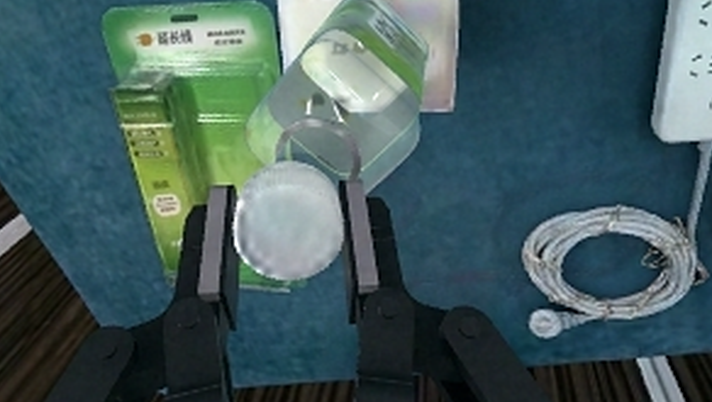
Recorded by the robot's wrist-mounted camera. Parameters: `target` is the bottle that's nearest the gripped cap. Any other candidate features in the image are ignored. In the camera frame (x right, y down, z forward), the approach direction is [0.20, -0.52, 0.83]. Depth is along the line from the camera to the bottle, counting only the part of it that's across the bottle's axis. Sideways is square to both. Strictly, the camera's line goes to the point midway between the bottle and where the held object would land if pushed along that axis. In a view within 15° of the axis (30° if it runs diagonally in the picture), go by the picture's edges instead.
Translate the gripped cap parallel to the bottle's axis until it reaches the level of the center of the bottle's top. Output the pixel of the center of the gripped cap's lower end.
(311, 160)
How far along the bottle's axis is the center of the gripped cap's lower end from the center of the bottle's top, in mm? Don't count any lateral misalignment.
32.1 mm
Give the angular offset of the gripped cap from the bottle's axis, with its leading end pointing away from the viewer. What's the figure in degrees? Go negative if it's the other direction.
11.2
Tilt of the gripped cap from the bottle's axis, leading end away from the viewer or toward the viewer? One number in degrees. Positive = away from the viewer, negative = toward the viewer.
11.2
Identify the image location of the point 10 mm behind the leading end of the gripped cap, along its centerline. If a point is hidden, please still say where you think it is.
(289, 223)
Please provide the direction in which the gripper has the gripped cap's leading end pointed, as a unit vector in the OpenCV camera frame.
[-0.05, -0.44, 0.90]
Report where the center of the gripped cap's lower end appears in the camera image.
(289, 208)
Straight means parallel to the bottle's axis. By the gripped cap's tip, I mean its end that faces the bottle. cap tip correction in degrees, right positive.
11.2
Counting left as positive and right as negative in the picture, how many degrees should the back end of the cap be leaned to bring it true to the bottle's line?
11.2°
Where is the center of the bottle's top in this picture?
(317, 160)
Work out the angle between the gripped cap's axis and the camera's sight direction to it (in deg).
27.2
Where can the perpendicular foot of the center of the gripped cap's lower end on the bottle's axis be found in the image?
(296, 207)
